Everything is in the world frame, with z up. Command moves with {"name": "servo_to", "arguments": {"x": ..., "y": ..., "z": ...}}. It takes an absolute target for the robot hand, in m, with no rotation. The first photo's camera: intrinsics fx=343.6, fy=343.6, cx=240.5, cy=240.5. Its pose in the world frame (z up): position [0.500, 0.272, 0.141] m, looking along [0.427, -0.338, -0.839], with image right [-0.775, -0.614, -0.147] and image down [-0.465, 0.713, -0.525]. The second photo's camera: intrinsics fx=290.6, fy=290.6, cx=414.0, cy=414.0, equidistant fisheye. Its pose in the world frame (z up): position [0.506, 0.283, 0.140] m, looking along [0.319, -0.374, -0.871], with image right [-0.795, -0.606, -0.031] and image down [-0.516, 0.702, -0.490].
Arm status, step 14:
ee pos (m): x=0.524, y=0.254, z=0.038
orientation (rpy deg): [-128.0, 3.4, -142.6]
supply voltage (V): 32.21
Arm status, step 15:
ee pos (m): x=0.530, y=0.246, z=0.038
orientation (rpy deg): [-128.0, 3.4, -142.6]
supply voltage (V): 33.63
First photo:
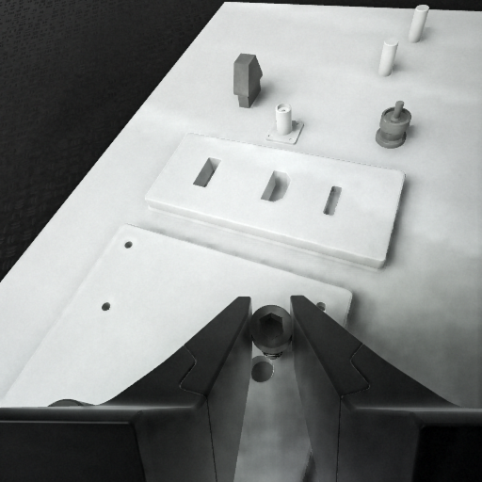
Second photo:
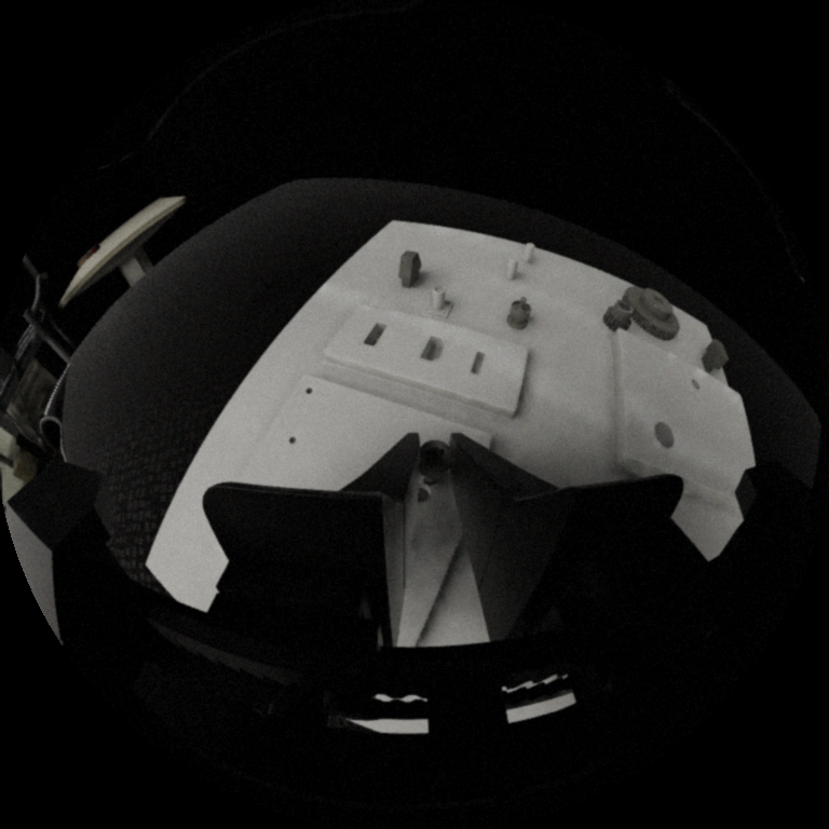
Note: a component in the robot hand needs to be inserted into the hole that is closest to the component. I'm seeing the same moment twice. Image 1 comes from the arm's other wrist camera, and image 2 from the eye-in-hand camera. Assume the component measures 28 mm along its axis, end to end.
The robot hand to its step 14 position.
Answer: {"name": "servo_to", "arguments": {"x": 0.524, "y": 0.254, "z": 0.038}}
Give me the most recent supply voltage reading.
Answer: 33.63 V
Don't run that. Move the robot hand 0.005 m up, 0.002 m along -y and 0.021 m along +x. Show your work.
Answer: Now at x=0.530, y=0.246, z=0.038
Move by x=0.021, y=-0.002, z=0.005
x: 0.530 + 0.021 = 0.551
y: 0.246 - 0.002 = 0.244
z: 0.038 + 0.005 = 0.043
=> {"name": "servo_to", "arguments": {"x": 0.551, "y": 0.244, "z": 0.043}}
